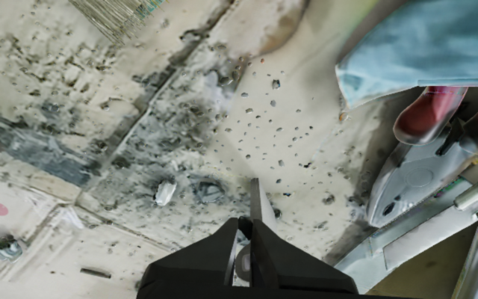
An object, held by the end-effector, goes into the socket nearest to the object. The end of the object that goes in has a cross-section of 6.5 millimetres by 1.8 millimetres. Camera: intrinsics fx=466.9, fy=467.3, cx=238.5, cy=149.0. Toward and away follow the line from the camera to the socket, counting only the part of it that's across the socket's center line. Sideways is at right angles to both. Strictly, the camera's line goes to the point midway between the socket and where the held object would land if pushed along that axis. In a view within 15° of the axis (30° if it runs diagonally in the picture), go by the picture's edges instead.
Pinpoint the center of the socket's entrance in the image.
[257, 260]
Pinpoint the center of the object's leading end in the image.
[251, 239]
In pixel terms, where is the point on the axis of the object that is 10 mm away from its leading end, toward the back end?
[242, 221]
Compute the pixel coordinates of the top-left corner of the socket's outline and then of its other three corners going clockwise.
[244, 256], [270, 250], [271, 264], [244, 270]
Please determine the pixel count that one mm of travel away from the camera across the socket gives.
1.9
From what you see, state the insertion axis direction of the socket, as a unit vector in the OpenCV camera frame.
[0.33, 0.71, 0.62]
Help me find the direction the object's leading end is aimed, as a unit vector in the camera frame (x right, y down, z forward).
[0.36, 0.79, 0.49]
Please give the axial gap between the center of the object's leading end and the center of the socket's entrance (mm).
13.8 mm
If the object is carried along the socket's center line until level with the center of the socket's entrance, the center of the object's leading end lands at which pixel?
[261, 258]
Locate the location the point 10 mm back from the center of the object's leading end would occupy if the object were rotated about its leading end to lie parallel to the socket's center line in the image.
[243, 224]
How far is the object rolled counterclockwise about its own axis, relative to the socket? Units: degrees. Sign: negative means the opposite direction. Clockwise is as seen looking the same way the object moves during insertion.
0
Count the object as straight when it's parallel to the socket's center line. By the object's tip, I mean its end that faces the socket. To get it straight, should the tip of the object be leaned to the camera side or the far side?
Lean it 9° to the far side.
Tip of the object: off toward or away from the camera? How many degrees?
Toward, 9°
